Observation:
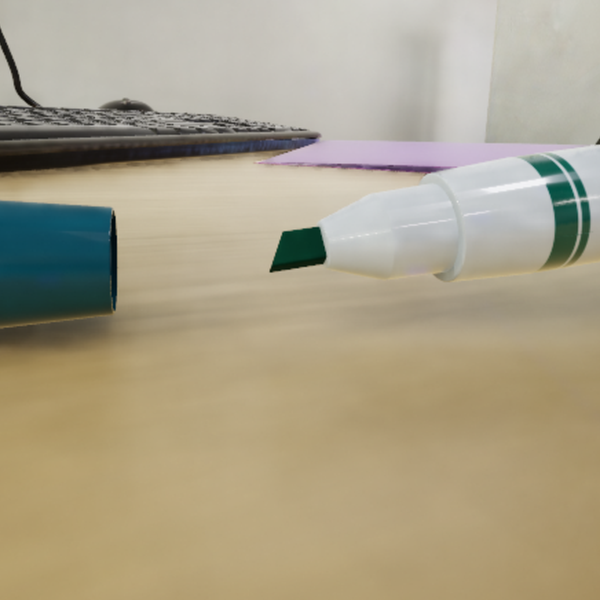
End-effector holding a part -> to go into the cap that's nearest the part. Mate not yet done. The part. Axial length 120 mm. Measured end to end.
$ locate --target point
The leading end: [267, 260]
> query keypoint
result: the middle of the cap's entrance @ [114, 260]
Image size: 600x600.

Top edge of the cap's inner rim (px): [113, 210]
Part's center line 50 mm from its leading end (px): [591, 210]
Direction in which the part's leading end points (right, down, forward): [-0.96, 0.13, -0.24]
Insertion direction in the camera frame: [-0.97, 0.01, -0.24]
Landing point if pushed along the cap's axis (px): [111, 264]
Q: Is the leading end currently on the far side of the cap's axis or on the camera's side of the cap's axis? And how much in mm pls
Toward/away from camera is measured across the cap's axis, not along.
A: Hard to tell from this view: somewhere between 8.0 mm to the camera's side and 3.0 mm to the far side. A closer look or another angle would help.
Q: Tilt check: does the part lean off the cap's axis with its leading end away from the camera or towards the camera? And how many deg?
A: Away, 1°
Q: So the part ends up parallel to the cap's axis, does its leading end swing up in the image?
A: Yes
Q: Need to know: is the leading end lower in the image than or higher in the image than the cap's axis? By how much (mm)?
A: Lower, 0.5 mm
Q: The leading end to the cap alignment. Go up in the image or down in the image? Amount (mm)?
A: Up, 0.5 mm
